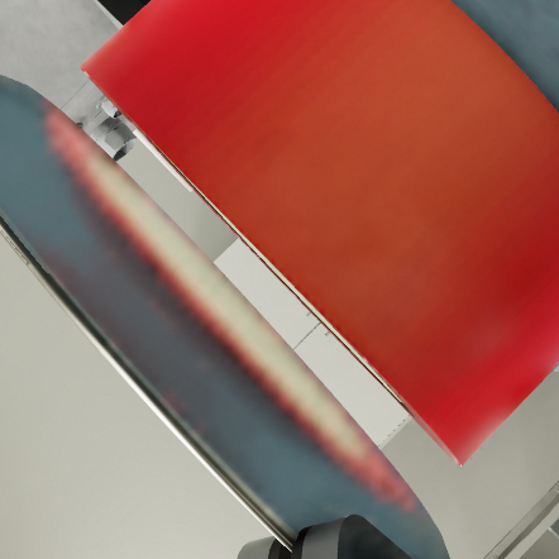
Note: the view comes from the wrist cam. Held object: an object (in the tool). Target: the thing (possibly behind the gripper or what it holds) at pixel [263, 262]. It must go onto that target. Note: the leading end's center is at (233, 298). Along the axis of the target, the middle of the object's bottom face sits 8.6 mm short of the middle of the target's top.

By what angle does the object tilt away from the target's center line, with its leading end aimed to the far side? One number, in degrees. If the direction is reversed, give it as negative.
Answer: -1
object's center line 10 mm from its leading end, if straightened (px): (194, 336)
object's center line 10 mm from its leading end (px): (194, 336)
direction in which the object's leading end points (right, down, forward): [0.73, -0.68, 0.06]
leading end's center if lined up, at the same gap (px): (231, 294)
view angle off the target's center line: 89°
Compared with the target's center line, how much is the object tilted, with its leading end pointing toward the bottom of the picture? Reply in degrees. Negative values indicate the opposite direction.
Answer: +1
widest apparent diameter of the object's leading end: 634 px
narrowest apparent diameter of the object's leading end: 32 px
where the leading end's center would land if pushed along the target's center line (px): (267, 265)
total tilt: 1°
